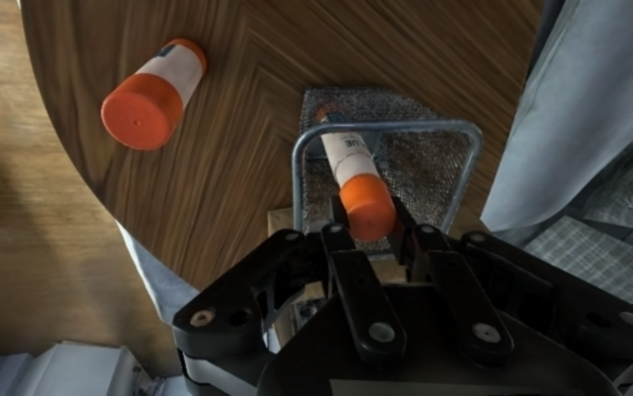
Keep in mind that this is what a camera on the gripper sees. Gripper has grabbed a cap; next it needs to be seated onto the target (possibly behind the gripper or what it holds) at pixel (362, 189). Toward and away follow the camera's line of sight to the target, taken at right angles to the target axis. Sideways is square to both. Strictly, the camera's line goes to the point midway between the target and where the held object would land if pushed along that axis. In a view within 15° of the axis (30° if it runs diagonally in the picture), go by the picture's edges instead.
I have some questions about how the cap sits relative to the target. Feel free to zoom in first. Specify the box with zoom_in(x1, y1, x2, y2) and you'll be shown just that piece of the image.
zoom_in(330, 150, 430, 250)
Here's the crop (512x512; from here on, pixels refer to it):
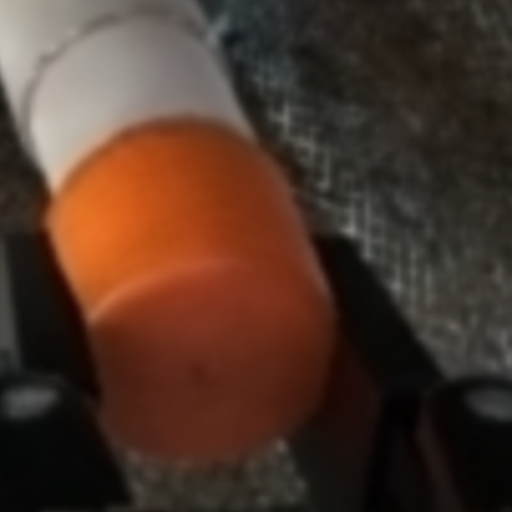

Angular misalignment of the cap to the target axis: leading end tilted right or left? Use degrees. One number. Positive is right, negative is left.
5

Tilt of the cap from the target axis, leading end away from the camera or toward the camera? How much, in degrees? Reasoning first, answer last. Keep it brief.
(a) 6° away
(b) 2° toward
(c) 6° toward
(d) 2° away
Leading end at (168, 227)
20 mm back along its center line: (198, 341)
If it were straight, that would be at (220, 349)
The difference has a component of 14.0 px toward the camera
At about 6.85 px/mm, that's 14.0 / 6.85 = 2.0 mm
Its back end leans asin(2.0 / 20) = 6° that way, so its leading end points away from the camera
=> a

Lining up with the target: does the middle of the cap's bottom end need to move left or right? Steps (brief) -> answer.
Leading end at (168, 227), target at (166, 201)
Gap along the axis ≈ 3.8 mm
Pushed straight on, it lands at (159, 207)
Its miss has a component of 9.0 px left
Scale that way ≈ 8.93 px/mm
Offset = 9.0 / 8.93 = 1.0 mm
=> right

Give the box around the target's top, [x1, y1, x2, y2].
[63, 113, 270, 281]

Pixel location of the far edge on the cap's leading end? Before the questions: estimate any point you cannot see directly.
(205, 316)

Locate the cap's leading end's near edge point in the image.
(127, 130)

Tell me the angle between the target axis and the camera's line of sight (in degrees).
41°

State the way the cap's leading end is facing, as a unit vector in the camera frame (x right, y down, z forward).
[-0.02, -0.58, 0.81]

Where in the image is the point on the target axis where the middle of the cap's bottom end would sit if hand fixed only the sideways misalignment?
(175, 222)

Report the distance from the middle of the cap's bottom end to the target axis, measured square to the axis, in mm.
1.1 mm

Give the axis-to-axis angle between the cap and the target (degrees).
8°
